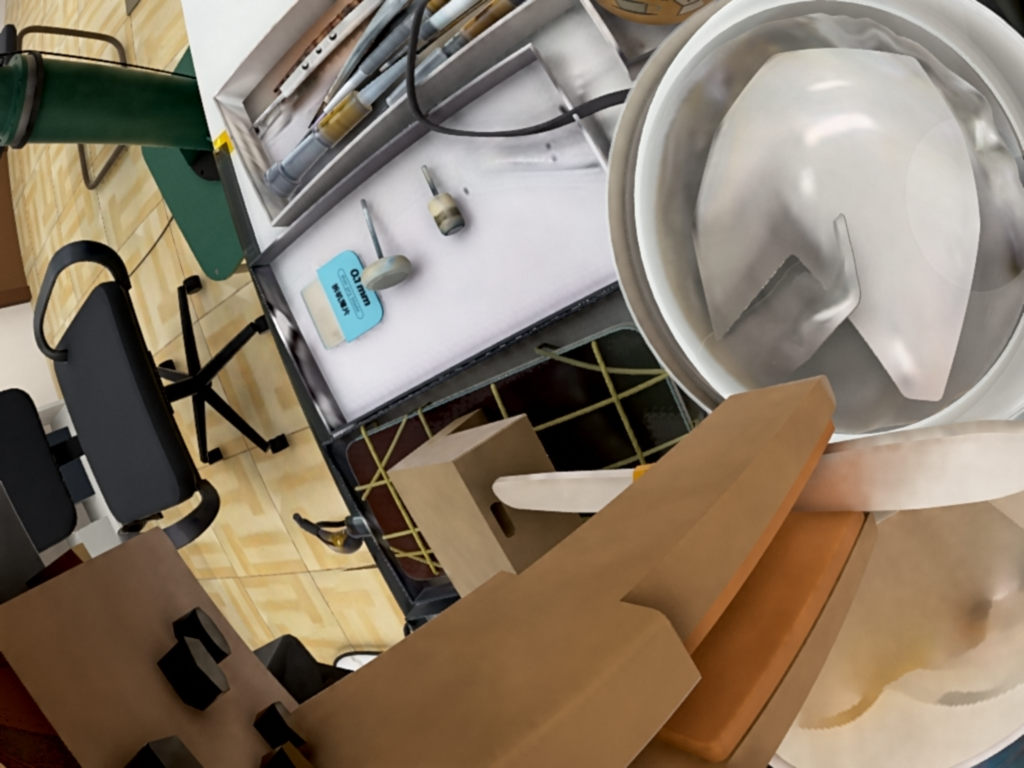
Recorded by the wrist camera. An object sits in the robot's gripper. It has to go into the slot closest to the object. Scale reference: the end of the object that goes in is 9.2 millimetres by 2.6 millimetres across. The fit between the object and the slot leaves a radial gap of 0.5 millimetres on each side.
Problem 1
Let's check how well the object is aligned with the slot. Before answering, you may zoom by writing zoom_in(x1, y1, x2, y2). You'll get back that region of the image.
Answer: zoom_in(400, 380, 590, 570)
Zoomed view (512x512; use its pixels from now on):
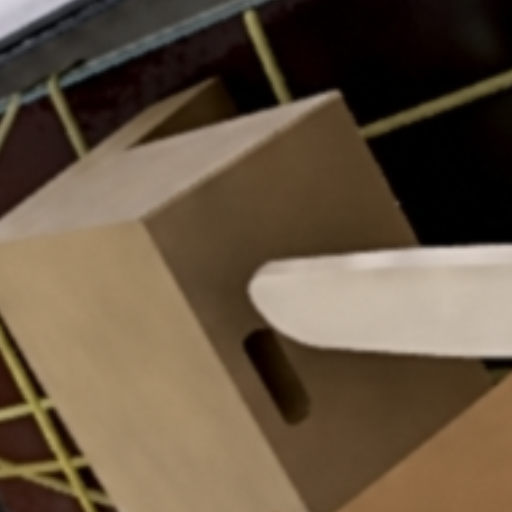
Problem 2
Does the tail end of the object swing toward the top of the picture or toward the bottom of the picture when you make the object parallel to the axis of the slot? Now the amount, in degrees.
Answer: 1° up
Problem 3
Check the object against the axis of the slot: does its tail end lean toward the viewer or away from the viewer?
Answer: toward
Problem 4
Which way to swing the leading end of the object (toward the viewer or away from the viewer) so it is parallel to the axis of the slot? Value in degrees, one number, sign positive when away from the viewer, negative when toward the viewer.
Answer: -3
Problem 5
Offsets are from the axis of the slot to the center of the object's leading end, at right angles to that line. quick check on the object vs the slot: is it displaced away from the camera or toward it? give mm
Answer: toward the camera, 5.1 mm
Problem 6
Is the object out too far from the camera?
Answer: No
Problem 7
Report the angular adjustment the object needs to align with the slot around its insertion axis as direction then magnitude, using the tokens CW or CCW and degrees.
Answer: CW 9
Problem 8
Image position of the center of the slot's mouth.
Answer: (278, 376)
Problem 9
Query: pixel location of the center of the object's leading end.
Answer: (267, 303)
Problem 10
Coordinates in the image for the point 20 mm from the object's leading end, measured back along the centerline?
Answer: (386, 301)
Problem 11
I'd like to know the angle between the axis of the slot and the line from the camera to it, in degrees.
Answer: 30
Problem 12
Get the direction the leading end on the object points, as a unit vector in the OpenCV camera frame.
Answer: [-0.47, 0.19, 0.86]
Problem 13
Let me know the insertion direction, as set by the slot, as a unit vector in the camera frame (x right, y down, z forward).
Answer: [-0.52, 0.20, 0.83]
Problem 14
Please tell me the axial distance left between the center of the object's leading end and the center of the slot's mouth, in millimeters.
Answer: 6.9
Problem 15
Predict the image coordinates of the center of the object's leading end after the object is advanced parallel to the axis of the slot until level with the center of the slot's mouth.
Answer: (230, 305)
